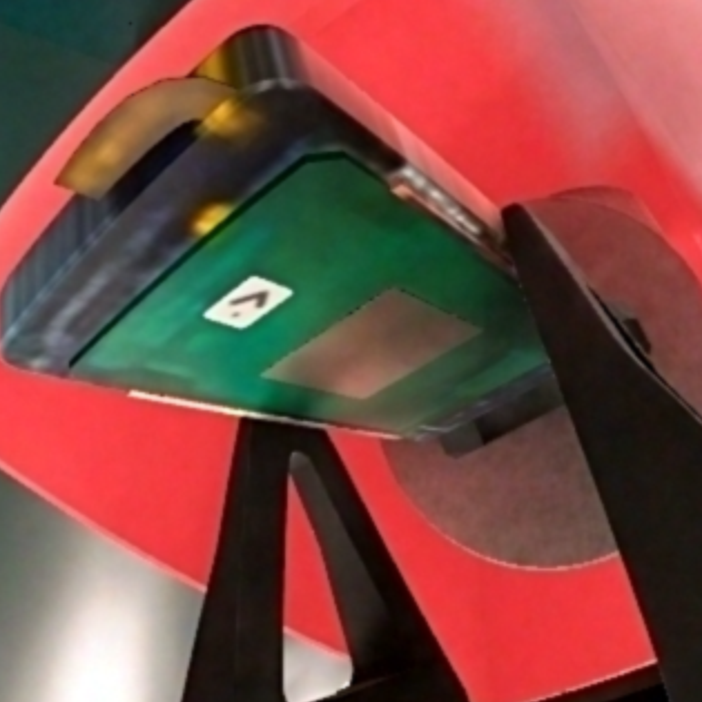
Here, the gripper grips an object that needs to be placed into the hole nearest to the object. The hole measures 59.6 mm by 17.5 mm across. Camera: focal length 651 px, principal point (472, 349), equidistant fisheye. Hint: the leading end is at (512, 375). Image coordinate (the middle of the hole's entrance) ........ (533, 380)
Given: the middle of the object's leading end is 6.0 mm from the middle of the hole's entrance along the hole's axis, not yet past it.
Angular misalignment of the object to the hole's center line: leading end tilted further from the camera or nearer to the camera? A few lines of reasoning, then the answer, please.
Leading end at (512, 375)
50 mm back along its center line: (397, 329)
If it were straight, that would be at (409, 354)
The difference has a component of 17.7 px further from the camera
At about 4.96 px/mm, that's 17.7 / 4.96 = 3.6 mm
Its tail end leans asin(3.6 / 50) = 4° that way, so its leading end points nearer to the camera
Answer: nearer
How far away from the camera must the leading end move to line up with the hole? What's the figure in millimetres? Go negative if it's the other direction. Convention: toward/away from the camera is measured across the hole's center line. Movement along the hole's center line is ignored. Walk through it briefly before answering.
Leading end at (512, 375), hole at (533, 380)
Gap along the axis ≈ 6.0 mm
Pushed straight in, it lands at (521, 377)
Its miss has a component of 12.8 px further from the camera
Scale that way ≈ 3.79 px/mm
Offset = 12.8 / 3.79 = 3.4 mm
Answer: -3.4
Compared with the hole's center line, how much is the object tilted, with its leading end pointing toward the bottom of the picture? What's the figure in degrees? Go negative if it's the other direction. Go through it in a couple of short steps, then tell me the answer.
Leading end at (512, 375)
50 mm back along its center line: (397, 329)
If it were straight, that would be at (409, 354)
The difference has a component of 22.4 px toward the top of the picture
At about 5.79 px/mm, that's 22.4 / 5.79 = 3.9 mm
Its tail end leans asin(3.9 / 50) = 4° that way, so its leading end points toward the bottom of the picture
Answer: 4
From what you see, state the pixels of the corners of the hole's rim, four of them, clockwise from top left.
(423, 402), (622, 291), (656, 355), (449, 463)
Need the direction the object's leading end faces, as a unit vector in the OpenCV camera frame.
[0.45, 0.19, 0.87]
